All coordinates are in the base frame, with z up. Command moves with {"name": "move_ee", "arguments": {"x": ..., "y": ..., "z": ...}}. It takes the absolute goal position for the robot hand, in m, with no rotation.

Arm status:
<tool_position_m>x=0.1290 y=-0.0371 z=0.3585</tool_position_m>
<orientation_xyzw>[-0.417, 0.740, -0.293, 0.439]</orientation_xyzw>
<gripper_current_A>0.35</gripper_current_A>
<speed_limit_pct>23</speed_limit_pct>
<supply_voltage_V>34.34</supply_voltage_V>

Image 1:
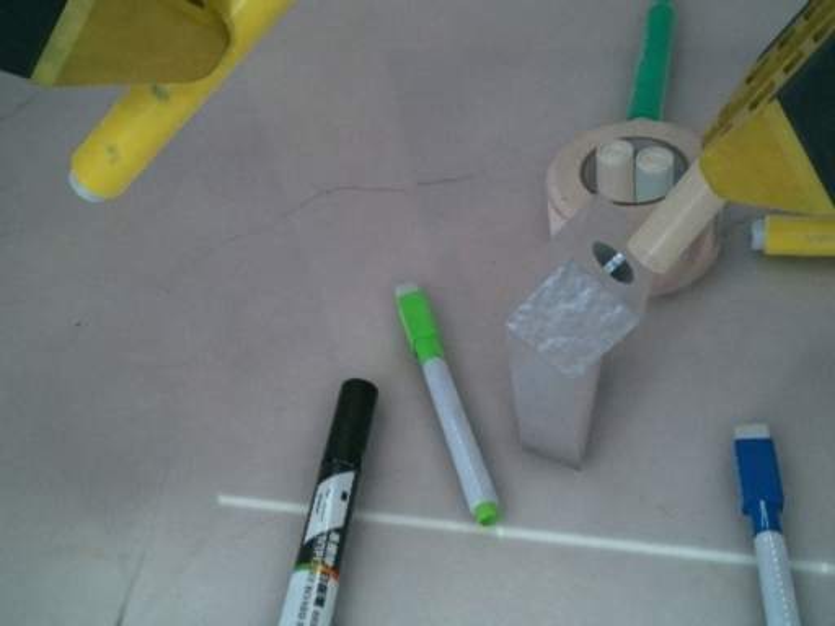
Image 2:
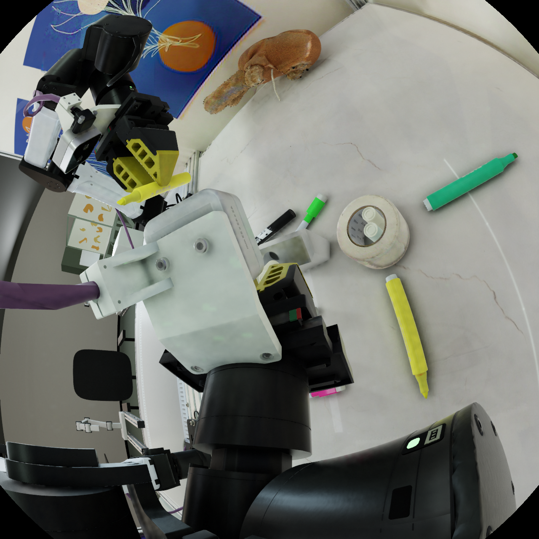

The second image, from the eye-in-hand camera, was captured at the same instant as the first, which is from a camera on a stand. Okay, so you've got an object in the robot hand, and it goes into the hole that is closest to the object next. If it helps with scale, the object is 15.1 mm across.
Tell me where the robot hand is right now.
x=0.1290 y=-0.0371 z=0.3585
